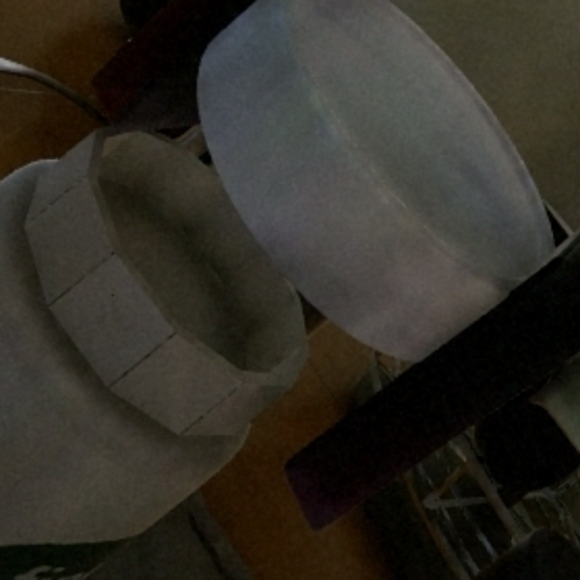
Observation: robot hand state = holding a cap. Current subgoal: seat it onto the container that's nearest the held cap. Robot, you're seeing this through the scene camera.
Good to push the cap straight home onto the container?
Not yet. Swing the cap's rear end 13° away from the camera, pivoting on its leading end. Shift the cap 0.0041 m up in the image and 0.0047 m away from the camera. Then slide it straight on.

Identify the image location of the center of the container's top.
x=207, y=245

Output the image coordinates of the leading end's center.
x=347, y=179

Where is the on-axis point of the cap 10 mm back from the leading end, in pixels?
x=415, y=123

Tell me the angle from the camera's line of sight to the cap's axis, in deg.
64

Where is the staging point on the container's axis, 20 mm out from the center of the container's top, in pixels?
x=343, y=134

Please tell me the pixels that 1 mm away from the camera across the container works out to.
3.6

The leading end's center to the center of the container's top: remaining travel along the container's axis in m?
0.0183 m

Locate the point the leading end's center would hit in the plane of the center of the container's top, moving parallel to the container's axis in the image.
x=215, y=286

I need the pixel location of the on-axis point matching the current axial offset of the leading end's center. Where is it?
x=332, y=143
